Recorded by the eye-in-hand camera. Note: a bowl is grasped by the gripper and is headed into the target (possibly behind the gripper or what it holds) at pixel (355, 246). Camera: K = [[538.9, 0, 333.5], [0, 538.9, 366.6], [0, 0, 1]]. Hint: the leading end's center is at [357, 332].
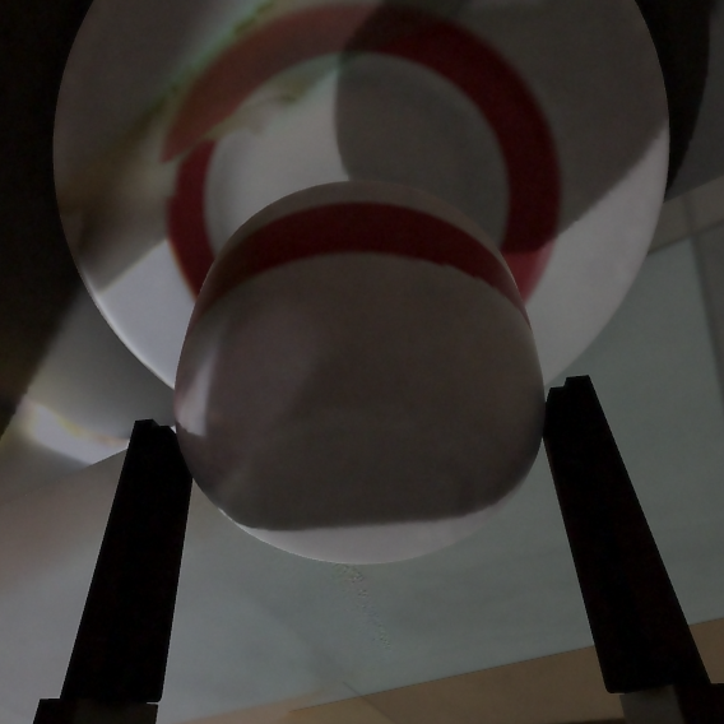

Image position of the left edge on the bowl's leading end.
[206, 334]

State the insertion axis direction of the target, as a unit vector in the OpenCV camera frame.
[0.02, -0.61, 0.79]

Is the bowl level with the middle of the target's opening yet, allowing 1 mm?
no

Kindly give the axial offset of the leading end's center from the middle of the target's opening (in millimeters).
33.1 mm

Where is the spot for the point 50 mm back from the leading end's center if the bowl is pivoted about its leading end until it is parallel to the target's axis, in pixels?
[360, 489]

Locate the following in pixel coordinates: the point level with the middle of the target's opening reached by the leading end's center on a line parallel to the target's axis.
[356, 270]

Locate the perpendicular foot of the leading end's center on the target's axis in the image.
[356, 305]

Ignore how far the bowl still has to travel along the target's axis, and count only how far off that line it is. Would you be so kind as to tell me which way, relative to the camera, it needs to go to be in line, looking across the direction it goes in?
Toward the camera

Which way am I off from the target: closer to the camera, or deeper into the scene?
Deeper into the scene.

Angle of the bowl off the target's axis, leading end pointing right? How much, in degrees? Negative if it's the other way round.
1

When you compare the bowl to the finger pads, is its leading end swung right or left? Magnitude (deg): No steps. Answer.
0 degrees

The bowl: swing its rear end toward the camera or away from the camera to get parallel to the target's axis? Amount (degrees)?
toward, 1 degree
